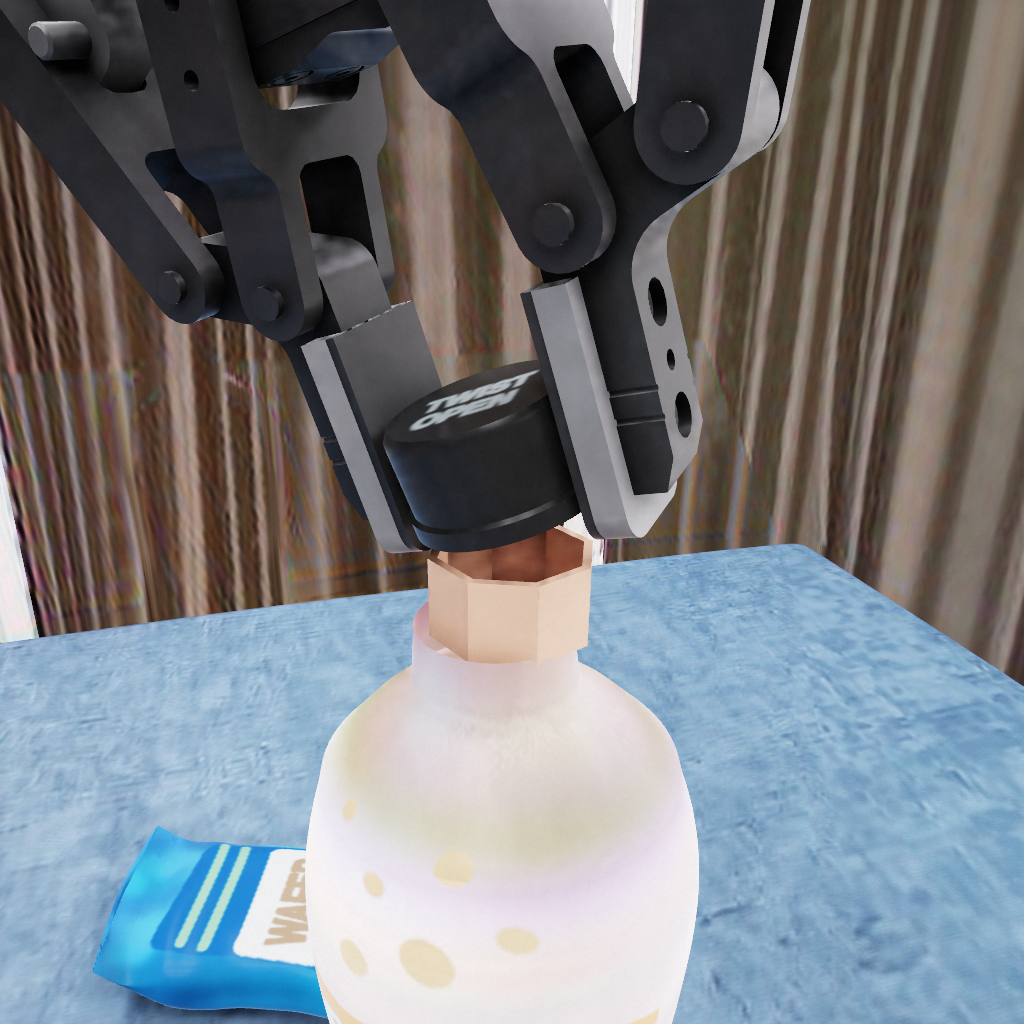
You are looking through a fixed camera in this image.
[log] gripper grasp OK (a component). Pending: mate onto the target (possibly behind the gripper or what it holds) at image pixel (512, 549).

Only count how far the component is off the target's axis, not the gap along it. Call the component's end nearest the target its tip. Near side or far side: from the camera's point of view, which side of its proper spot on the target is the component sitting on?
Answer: Far side
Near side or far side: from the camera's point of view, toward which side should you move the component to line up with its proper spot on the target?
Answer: Near side
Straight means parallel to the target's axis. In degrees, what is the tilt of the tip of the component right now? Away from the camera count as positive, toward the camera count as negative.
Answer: +2°
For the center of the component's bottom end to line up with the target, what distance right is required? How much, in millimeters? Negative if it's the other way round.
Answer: -0.2
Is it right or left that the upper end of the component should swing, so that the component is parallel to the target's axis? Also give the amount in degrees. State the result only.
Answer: Right, 19°
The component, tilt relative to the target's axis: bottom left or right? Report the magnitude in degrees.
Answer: Right, 19°
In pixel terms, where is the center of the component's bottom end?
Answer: (514, 497)
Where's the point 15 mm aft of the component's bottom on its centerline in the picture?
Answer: (482, 410)
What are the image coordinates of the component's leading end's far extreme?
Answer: (513, 460)
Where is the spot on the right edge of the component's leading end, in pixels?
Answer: (615, 466)
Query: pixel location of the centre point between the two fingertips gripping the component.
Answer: (518, 486)
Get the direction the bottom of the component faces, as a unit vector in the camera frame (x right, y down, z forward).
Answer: [0.32, 0.87, 0.39]
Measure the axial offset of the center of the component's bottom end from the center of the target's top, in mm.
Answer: 8.7 mm
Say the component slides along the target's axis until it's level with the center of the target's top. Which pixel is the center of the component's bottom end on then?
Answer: (513, 547)
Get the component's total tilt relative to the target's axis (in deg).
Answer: 20°
